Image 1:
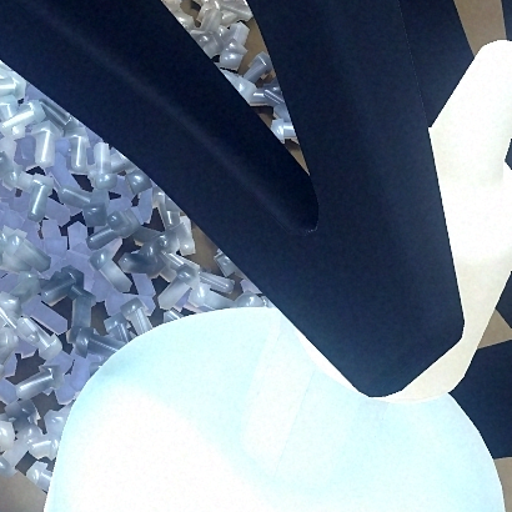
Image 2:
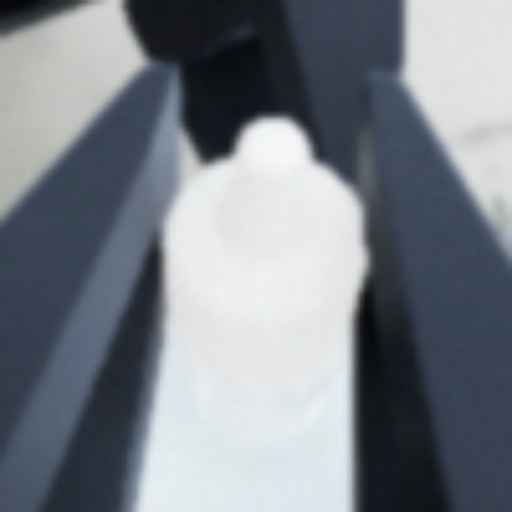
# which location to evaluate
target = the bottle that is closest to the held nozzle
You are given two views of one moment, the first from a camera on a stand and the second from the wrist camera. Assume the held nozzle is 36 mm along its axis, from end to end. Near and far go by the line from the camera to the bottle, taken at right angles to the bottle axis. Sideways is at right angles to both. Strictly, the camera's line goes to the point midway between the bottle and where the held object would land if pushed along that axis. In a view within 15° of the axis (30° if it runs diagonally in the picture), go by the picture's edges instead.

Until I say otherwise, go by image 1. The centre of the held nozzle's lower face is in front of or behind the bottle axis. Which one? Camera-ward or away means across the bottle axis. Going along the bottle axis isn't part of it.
in front

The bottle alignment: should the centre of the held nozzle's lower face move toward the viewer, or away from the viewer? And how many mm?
away, 0.8 mm

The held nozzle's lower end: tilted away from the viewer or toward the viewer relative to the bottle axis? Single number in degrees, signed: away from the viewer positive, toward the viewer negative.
-4

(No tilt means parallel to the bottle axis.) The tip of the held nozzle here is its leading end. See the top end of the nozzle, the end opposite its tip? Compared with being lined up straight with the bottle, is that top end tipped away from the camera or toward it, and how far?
Away from the camera, 4 degrees.

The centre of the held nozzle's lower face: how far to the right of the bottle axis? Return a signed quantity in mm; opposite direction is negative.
3.4

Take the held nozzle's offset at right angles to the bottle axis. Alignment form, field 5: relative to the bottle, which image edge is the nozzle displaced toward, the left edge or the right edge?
Right edge

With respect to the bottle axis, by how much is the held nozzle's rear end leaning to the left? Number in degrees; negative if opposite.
-4

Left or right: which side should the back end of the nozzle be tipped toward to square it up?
Left

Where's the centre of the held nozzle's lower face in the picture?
[381, 332]

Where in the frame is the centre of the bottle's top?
[344, 326]

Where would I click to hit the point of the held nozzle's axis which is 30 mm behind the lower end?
[495, 107]

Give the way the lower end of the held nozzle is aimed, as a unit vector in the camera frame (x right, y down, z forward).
[-0.22, 0.64, 0.74]

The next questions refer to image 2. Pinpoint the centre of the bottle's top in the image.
[276, 347]

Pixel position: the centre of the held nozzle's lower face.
[261, 310]

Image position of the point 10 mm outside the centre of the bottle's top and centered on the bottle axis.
[289, 313]

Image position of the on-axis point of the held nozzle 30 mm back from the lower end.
[260, 173]

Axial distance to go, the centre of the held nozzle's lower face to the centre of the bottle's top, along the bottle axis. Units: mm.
1.9 mm

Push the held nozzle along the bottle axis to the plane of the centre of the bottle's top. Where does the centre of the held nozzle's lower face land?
[258, 316]

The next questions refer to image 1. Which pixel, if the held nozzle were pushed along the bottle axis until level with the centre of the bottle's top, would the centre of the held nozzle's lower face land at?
[376, 345]
